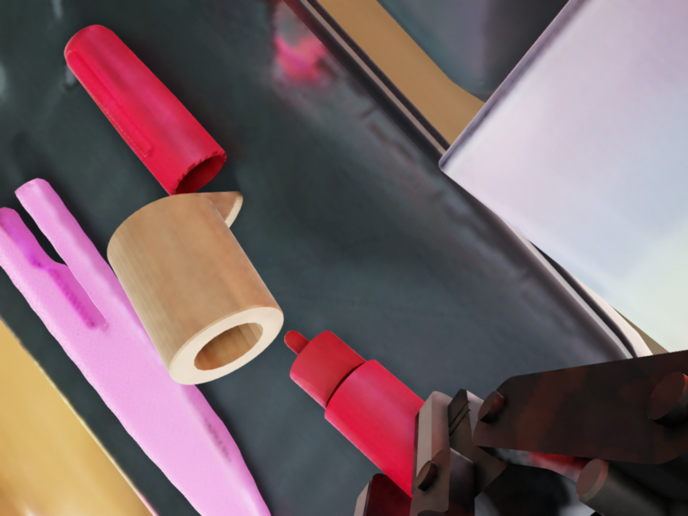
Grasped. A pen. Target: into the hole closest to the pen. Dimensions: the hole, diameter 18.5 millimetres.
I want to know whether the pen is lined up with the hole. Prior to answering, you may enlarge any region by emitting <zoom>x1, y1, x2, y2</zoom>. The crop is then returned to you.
<zoom>140, 156, 500, 516</zoom>
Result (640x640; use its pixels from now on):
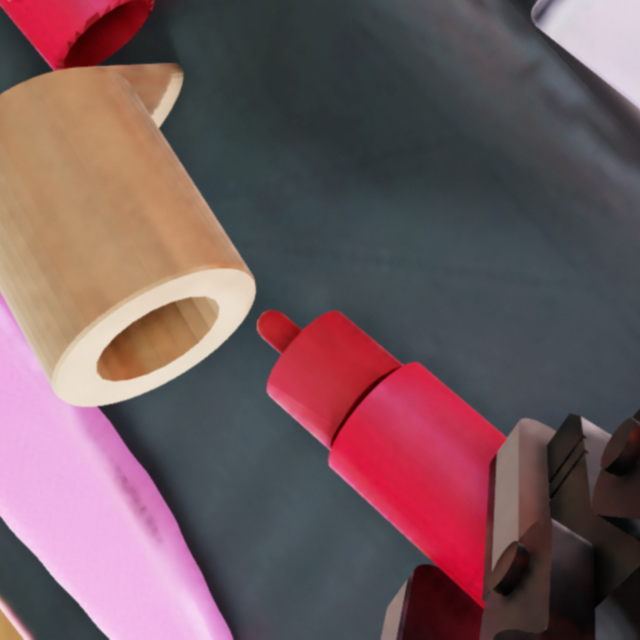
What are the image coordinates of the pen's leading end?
(261, 315)
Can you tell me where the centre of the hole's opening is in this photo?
(159, 339)
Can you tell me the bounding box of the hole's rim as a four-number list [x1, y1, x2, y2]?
[96, 296, 219, 381]
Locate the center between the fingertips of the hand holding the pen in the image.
(525, 577)
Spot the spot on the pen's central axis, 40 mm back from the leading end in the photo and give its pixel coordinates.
(473, 503)
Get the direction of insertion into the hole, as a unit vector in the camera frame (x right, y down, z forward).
[-0.53, -0.74, 0.41]
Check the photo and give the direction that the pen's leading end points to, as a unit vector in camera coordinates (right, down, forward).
[-0.72, -0.57, 0.39]
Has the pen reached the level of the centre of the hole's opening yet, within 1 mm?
yes
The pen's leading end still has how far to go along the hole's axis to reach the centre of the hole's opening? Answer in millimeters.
1 mm
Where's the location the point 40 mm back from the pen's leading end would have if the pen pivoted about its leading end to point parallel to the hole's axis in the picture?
(414, 557)
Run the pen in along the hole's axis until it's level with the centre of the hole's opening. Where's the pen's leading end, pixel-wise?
(259, 312)
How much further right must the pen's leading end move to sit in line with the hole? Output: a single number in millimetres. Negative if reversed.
-14
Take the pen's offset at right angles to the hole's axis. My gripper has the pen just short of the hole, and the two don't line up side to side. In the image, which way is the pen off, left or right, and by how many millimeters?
Right, 14 mm
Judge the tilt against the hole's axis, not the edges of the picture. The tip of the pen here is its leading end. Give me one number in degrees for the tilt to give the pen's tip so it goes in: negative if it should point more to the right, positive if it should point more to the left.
-15°
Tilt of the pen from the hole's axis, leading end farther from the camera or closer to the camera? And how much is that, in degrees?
farther, 2°
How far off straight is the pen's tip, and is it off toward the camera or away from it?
2°, away from the camera
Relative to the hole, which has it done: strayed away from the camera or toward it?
away
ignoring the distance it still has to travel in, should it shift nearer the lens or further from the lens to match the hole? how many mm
nearer the lens, 11 mm
